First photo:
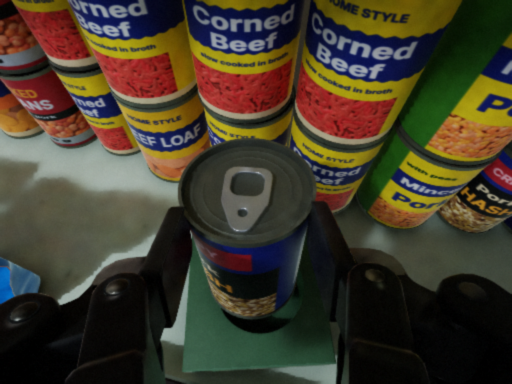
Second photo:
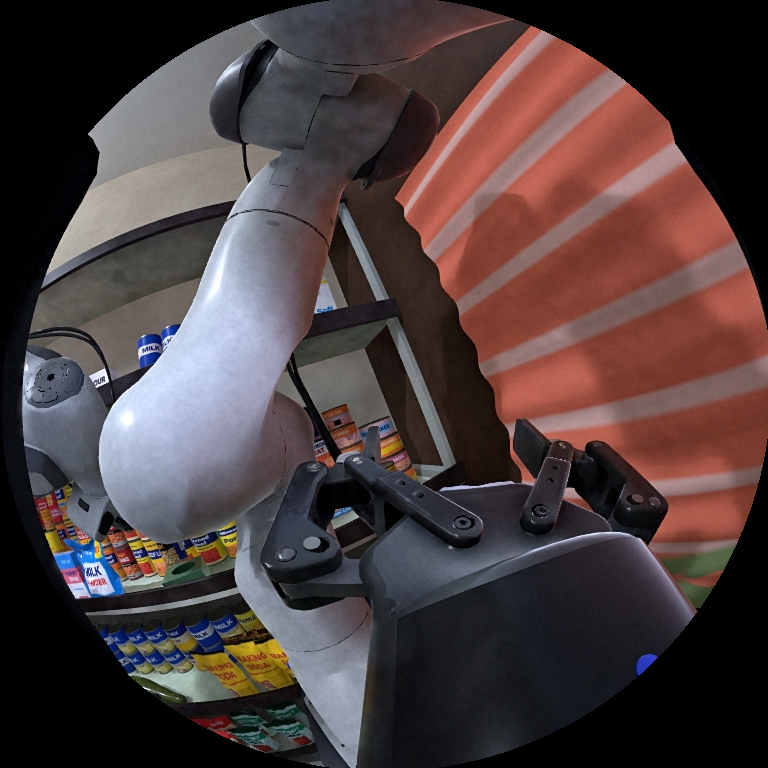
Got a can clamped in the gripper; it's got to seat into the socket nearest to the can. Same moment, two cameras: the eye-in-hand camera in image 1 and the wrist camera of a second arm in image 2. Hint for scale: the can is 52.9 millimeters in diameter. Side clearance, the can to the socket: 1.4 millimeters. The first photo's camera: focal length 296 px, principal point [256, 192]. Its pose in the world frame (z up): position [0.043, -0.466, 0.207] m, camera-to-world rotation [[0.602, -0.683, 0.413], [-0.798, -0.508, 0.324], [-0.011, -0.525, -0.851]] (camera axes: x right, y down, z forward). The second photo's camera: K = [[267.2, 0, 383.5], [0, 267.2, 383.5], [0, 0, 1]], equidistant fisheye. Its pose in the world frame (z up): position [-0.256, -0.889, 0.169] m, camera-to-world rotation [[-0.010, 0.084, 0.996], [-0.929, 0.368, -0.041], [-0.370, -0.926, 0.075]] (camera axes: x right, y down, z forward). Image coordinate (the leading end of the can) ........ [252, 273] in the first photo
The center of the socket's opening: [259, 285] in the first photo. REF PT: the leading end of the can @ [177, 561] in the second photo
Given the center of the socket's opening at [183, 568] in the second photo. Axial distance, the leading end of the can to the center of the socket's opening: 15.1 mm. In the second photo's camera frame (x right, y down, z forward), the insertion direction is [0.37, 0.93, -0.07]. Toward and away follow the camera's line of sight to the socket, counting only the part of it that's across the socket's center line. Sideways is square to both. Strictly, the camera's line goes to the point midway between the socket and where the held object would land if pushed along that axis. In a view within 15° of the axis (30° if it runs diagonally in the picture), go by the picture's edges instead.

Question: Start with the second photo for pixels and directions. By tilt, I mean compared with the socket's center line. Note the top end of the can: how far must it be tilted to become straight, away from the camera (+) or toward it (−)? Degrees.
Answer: -7°
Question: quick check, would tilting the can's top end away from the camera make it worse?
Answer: yes
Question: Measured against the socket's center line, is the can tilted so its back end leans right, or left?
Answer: right
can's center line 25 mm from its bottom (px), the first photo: [251, 253]
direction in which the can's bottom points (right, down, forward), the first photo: [0.02, 0.63, 0.77]
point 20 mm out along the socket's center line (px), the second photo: [178, 558]
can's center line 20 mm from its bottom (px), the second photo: [173, 551]
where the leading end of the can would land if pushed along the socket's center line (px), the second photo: [181, 568]
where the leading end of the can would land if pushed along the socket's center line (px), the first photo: [252, 280]
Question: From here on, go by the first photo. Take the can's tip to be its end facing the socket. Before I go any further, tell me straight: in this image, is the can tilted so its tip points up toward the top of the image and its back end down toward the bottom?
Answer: No
